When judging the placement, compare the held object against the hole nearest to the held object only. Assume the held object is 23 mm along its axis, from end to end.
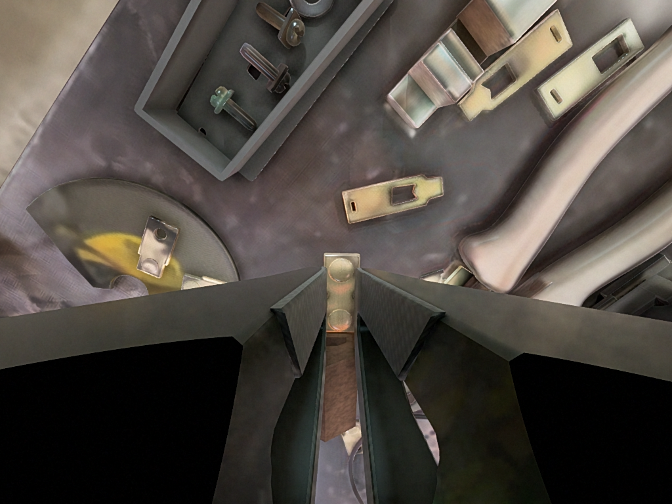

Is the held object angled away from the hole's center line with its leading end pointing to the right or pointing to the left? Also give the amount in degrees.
1 deg left
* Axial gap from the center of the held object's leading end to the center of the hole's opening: 1 mm

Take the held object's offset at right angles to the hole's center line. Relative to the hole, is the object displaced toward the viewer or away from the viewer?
Away from the viewer
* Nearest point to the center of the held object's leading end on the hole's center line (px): (326, 339)
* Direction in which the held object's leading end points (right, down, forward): [-0.02, 0.95, 0.30]
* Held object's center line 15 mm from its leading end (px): (341, 283)

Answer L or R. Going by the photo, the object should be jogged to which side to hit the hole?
L

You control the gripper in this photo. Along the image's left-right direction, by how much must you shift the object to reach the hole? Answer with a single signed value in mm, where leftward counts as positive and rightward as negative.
+4 mm
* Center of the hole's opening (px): (326, 341)
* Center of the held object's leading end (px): (339, 331)
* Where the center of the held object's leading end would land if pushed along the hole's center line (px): (339, 334)
